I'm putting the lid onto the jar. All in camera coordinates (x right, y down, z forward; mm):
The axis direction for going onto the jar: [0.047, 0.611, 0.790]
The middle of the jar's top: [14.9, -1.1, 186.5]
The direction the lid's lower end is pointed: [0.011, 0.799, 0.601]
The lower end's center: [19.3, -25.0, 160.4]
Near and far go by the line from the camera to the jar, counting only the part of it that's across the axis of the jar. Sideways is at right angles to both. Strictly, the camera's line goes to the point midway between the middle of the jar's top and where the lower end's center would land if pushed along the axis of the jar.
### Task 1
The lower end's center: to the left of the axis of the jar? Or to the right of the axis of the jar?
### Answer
right

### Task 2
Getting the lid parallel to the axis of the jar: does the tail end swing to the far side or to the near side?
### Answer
near side

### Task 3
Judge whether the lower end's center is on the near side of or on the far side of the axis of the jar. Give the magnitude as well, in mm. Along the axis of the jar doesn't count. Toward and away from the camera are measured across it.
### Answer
far side, 3.5 mm
